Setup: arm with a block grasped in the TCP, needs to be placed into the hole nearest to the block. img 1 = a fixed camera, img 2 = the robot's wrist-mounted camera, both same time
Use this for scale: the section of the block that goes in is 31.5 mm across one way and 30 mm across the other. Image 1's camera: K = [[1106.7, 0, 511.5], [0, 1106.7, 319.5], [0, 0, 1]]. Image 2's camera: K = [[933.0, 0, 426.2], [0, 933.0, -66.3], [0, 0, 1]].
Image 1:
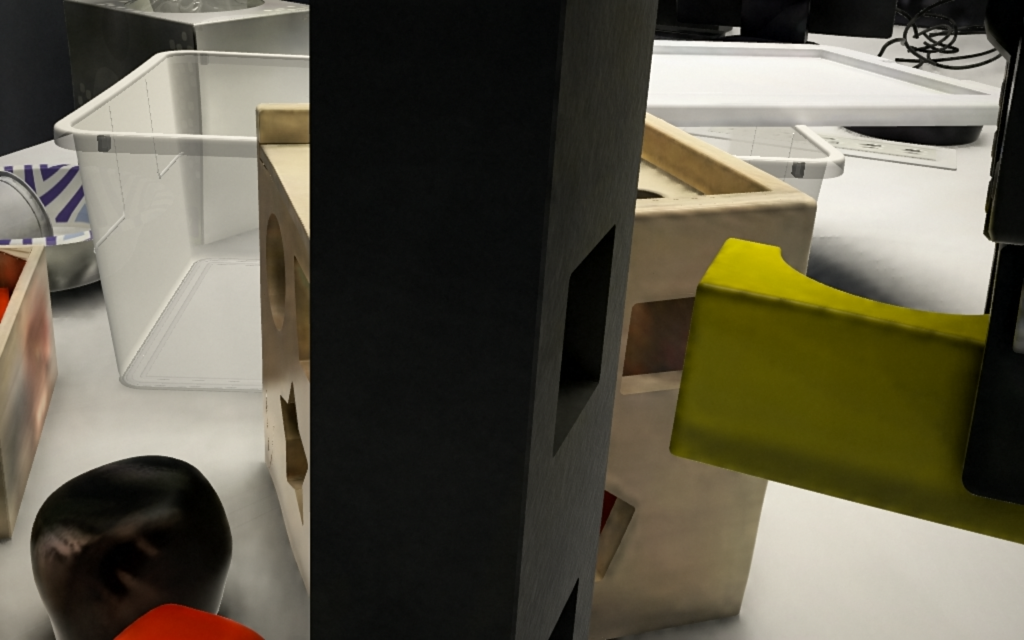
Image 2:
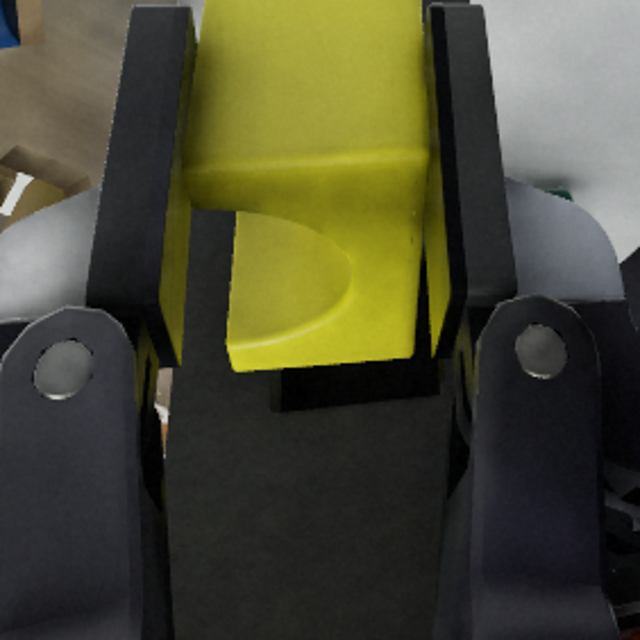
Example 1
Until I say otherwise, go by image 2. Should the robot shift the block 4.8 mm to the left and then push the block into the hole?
Not yet. That move goes the wrong way. Shift the block 4.8 mm to the right. Then slide it straight in.

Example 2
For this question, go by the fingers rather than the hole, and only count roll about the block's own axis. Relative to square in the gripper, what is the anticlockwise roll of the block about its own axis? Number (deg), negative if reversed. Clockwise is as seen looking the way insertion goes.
-1
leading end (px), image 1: (697, 341)
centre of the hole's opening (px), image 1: (585, 336)
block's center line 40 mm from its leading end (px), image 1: (936, 392)
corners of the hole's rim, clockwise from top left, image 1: (616, 223), (599, 387), (552, 459), (568, 273)
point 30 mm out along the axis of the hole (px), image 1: (756, 368)
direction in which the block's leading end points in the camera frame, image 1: [-0.94, -0.21, 0.28]
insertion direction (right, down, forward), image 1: [-0.95, -0.17, 0.27]
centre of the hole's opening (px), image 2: (356, 311)
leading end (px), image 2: (325, 275)
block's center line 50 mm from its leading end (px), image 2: (309, 106)
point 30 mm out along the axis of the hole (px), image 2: (350, 238)
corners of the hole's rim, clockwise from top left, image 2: (273, 234), (432, 222), (449, 397), (268, 413)
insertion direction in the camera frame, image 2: [-0.02, 0.69, 0.72]
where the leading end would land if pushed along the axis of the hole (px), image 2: (331, 318)
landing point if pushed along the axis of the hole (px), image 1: (592, 322)

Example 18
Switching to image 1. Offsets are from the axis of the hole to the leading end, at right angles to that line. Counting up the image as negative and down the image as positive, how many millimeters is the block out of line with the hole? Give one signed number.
-2.7 mm

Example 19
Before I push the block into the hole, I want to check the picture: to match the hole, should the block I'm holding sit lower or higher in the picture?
lower
